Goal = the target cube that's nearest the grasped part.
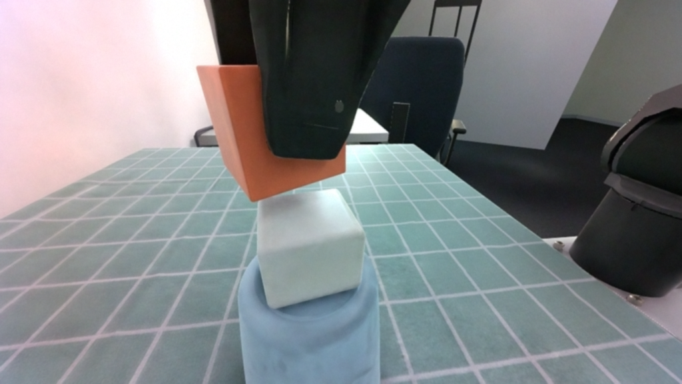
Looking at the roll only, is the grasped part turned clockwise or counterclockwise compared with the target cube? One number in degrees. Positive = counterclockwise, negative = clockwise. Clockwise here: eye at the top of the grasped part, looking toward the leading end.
19

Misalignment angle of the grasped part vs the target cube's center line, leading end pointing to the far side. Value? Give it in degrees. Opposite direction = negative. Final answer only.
0

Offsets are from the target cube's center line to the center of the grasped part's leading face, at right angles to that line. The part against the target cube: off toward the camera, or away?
away

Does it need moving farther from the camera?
No.

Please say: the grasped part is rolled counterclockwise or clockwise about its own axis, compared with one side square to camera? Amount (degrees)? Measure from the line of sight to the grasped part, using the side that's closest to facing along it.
Counterclockwise, 21°

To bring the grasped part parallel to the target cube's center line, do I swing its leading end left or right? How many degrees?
Left, 2°

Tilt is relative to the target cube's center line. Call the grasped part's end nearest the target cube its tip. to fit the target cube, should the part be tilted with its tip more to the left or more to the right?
left
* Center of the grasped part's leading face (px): x=283, y=169
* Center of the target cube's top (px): x=306, y=212
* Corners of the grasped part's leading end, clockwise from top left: x=224, y=165, x=302, y=148, x=346, y=173, x=251, y=204
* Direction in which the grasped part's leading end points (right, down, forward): [0.00, 0.87, 0.50]
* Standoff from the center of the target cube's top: 11 mm
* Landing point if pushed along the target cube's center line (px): x=285, y=193
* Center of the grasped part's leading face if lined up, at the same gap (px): x=305, y=185
